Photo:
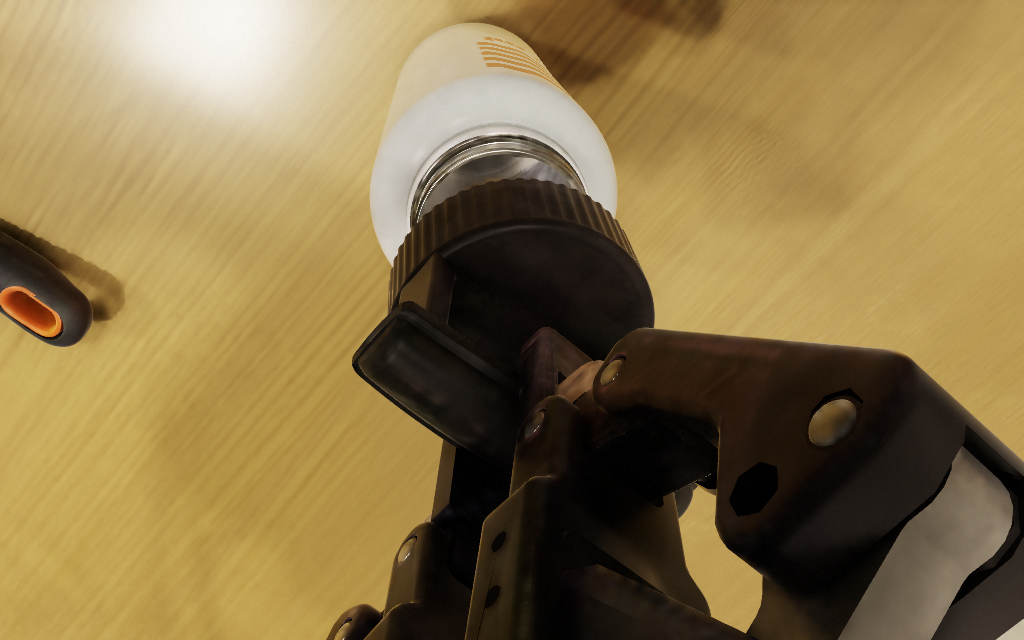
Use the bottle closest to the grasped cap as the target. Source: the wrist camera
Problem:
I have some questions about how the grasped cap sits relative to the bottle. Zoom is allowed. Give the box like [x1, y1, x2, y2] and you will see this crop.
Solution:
[360, 80, 730, 450]
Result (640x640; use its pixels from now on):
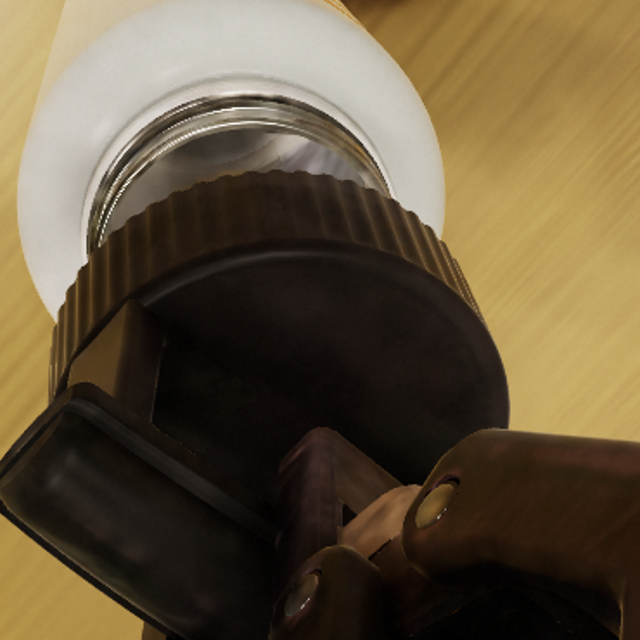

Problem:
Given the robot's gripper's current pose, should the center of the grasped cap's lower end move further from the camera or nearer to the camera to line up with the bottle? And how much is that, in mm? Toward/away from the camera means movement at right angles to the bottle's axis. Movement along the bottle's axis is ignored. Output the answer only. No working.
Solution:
0 mm

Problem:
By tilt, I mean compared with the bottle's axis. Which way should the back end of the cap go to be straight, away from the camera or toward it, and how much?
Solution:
Toward the camera, 11 degrees.

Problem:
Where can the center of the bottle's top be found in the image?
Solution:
(249, 274)

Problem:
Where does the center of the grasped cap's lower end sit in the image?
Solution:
(265, 362)

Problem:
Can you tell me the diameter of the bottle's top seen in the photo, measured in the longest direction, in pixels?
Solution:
314 px

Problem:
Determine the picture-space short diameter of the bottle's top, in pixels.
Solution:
294 px

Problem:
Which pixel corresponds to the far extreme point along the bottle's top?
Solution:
(277, 413)

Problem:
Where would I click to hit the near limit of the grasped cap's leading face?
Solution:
(226, 171)

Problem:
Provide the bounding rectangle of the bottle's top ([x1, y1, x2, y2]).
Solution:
[90, 117, 404, 415]

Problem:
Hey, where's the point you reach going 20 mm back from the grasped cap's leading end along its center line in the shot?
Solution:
(280, 437)

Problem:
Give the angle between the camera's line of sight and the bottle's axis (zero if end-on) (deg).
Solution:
20 degrees

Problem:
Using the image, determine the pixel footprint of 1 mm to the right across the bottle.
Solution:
5.4

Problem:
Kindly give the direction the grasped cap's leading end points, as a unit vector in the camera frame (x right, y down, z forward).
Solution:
[-0.11, -0.59, 0.80]

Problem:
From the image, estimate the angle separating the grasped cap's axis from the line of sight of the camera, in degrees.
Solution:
35 degrees

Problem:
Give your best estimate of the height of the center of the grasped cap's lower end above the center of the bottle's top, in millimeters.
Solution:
41 mm

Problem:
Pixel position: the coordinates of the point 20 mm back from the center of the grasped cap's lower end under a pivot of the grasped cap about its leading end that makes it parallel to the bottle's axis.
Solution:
(276, 417)

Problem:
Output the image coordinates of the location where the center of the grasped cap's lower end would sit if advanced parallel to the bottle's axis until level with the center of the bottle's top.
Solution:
(247, 274)
